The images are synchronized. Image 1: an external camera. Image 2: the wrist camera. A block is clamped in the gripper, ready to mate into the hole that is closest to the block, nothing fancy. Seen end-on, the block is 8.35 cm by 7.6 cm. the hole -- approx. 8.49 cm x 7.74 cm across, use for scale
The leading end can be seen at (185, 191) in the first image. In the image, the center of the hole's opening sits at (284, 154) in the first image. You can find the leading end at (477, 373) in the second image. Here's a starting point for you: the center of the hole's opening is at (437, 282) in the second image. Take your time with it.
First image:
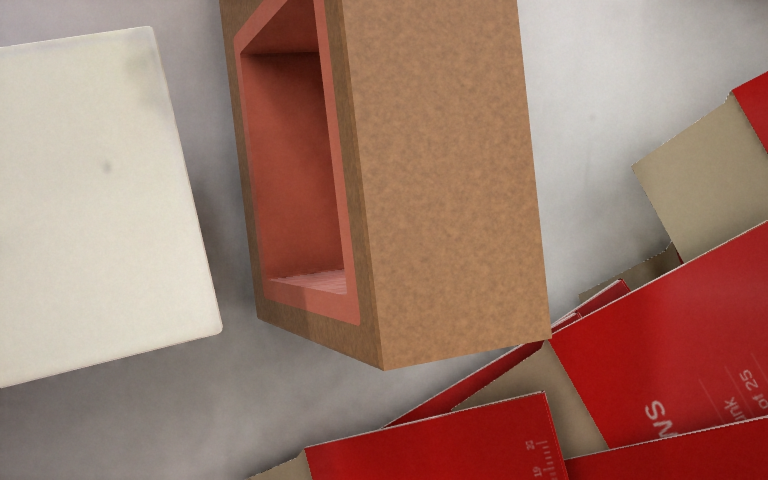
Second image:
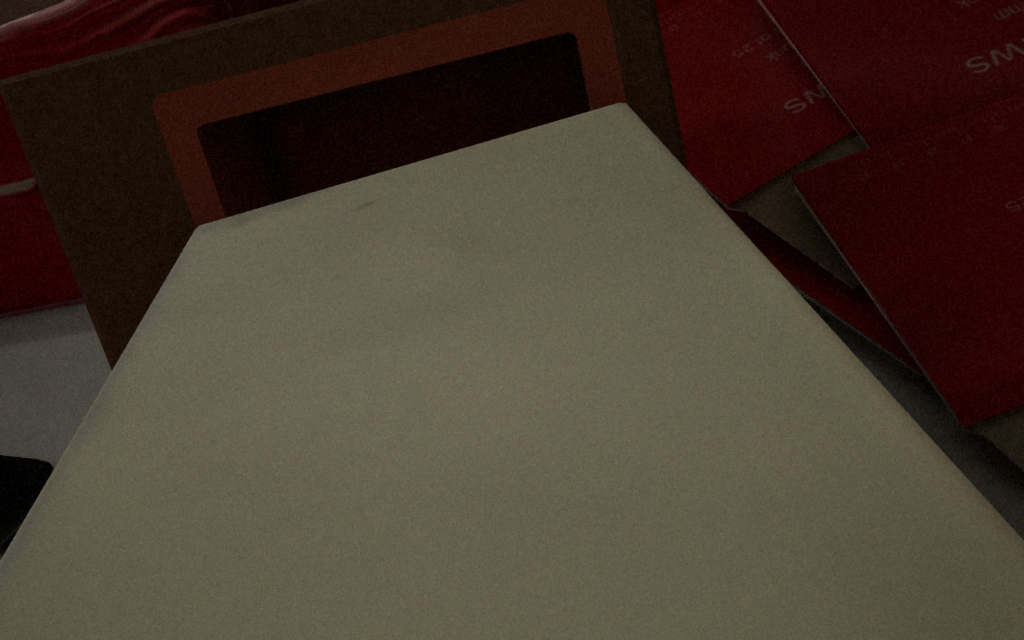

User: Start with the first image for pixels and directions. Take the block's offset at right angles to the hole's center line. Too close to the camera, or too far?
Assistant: Too far.
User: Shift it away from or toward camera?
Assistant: Toward
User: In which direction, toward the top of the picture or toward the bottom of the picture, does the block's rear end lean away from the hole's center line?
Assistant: Down
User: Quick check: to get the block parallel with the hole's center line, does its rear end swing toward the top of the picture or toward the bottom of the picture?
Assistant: Up
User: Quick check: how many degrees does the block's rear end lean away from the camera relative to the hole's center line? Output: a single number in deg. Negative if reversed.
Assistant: +6
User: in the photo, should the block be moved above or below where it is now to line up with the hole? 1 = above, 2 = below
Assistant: 1
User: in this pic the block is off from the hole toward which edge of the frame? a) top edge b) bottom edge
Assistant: b
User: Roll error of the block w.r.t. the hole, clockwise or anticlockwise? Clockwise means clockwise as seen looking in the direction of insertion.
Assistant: Anticlockwise
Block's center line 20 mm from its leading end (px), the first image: (114, 205)
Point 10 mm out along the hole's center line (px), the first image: (250, 157)
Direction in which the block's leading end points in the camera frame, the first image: [0.94, -0.22, 0.26]
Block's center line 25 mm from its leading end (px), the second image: (486, 442)
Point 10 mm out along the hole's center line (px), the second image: (432, 297)
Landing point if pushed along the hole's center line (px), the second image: (485, 323)
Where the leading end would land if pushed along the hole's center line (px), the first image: (278, 182)
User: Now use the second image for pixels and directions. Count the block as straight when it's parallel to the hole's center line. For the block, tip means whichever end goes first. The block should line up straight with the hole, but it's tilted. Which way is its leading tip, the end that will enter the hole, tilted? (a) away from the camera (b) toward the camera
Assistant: b
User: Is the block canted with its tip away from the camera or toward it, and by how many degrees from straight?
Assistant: Tip toward the camera, 3°
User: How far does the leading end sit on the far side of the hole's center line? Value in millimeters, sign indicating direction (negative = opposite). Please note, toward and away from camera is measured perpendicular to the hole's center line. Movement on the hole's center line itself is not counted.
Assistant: +6.2
